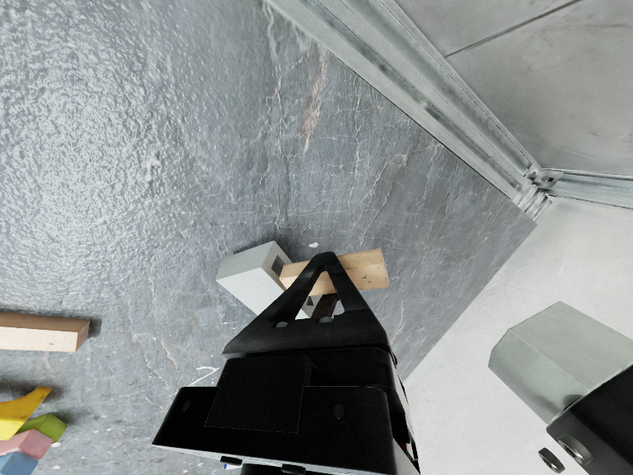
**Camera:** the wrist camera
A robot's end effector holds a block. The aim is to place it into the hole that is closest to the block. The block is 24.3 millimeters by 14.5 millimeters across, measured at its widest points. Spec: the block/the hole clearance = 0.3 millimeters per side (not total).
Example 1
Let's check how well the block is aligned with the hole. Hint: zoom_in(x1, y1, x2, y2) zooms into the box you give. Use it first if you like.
zoom_in(260, 190, 430, 360)
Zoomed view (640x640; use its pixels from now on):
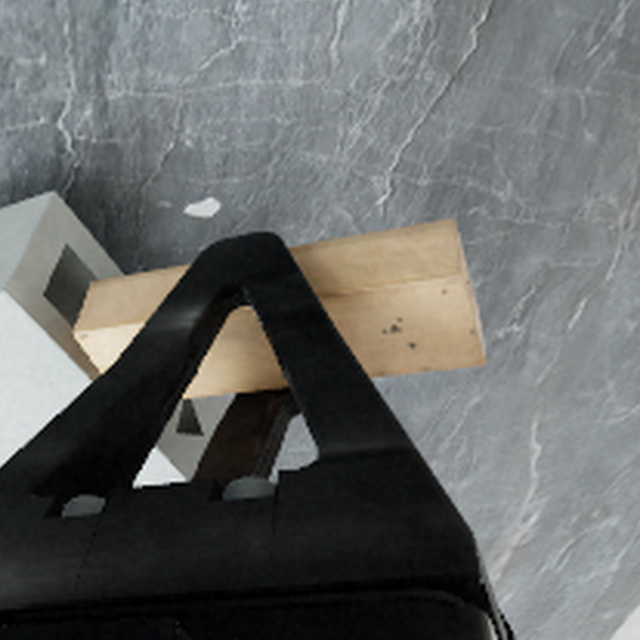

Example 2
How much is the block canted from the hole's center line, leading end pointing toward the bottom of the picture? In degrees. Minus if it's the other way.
-4

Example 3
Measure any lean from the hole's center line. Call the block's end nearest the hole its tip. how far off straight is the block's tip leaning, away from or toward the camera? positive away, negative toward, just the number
-6°

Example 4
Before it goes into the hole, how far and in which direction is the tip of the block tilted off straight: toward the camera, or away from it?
6° toward the camera

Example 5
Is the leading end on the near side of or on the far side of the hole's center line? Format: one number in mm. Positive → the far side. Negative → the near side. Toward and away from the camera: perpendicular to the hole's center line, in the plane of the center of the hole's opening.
-0.3

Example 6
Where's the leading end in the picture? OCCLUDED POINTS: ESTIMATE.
(107, 343)

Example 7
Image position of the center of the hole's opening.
(88, 305)

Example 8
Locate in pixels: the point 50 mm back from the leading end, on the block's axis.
(335, 311)

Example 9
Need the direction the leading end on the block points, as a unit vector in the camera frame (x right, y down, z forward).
[-0.92, 0.20, 0.34]

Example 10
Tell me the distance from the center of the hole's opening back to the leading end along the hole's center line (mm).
3.0 mm

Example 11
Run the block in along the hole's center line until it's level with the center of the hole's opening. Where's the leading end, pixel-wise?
(96, 346)

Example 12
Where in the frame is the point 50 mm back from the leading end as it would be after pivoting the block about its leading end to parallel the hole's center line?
(323, 294)

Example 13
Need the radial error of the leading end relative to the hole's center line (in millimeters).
8.9 mm
